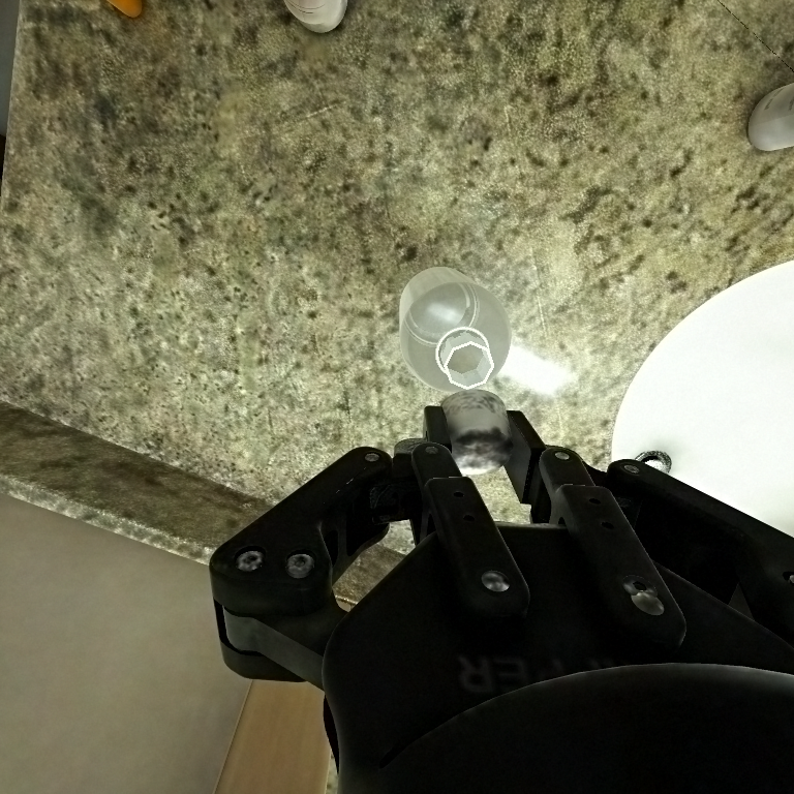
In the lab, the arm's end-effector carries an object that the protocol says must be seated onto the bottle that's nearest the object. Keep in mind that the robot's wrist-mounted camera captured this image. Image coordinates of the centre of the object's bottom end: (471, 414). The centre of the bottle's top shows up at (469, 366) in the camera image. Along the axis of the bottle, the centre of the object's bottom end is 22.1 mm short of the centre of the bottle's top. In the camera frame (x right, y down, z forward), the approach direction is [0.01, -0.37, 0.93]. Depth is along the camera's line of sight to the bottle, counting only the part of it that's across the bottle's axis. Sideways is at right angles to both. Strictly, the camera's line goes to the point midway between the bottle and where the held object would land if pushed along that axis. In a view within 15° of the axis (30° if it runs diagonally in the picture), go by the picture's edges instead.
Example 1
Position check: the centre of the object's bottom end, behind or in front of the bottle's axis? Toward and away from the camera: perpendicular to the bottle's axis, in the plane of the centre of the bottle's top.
Behind
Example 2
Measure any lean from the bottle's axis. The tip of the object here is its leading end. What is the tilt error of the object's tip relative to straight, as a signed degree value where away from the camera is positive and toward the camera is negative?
-19.3°
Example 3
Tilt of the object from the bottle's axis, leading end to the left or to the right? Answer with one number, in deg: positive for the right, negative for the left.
10.6
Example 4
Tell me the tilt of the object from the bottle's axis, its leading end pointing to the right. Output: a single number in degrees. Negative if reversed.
10.6
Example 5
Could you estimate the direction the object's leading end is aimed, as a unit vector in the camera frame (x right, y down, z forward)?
[0.03, -0.69, 0.73]
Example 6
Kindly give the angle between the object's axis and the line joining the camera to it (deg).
46.3
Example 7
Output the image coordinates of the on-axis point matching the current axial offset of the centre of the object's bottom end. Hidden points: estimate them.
(477, 381)
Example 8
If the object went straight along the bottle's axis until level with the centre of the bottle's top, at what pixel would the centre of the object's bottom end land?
(463, 395)
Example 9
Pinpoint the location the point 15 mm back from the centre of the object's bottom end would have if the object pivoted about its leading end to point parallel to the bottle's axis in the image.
(477, 429)
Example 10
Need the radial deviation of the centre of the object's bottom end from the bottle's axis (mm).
14.5
